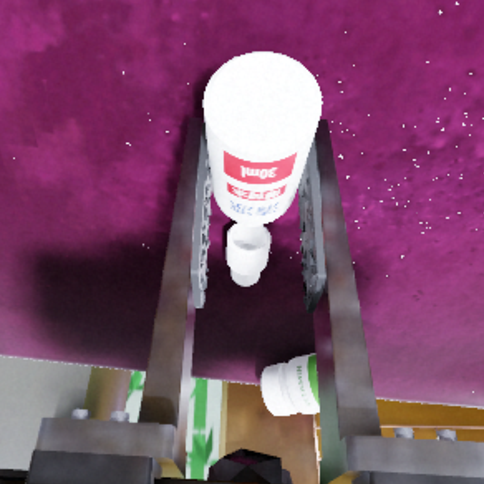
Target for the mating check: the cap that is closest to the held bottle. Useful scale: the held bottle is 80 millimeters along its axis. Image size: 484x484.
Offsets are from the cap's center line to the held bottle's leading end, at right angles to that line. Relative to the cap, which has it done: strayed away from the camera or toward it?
toward

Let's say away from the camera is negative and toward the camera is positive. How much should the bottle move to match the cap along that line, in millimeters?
-3.4 mm

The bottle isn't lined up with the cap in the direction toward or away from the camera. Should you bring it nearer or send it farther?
Farther

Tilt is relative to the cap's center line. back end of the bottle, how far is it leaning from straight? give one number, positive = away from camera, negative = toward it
-23.6°

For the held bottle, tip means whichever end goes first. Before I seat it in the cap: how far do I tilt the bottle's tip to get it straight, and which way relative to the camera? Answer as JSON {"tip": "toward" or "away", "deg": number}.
{"tip": "toward", "deg": 23.6}

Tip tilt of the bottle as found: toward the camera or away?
As found, the tip is tilted 23.6° away from the camera.
